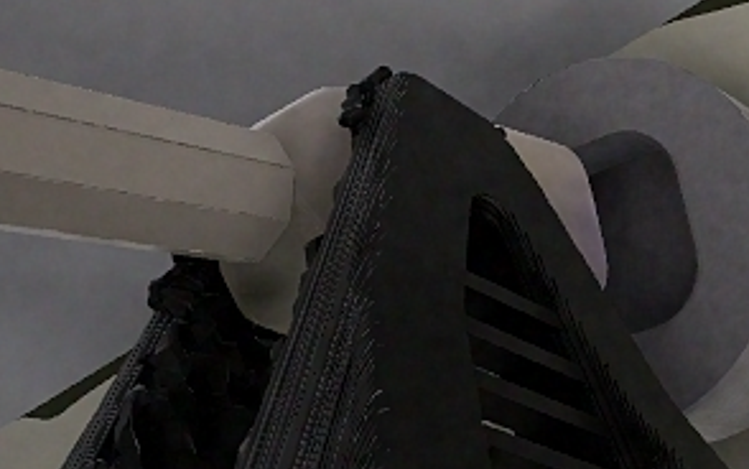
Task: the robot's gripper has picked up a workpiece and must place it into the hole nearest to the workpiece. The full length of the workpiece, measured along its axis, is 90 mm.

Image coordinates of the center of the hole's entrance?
[595, 240]

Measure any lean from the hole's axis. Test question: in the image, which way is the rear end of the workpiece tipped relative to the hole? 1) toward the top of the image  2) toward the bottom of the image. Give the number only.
2

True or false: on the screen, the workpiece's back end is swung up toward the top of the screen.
False

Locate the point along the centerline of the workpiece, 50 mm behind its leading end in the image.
[181, 184]

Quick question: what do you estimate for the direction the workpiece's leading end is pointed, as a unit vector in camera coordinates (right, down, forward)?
[0.65, 0.21, 0.73]

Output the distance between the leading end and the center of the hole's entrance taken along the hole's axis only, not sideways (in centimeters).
0.3 cm

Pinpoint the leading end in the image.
[534, 251]

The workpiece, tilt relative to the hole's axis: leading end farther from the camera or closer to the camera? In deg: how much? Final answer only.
closer, 5°

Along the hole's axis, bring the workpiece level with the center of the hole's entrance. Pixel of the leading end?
[545, 254]

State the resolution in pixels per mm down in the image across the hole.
8.7

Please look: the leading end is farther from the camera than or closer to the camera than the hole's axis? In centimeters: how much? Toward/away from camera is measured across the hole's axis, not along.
farther, 0.6 cm

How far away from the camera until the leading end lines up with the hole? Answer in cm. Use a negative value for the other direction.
-0.6

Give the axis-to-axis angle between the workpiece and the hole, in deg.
7°
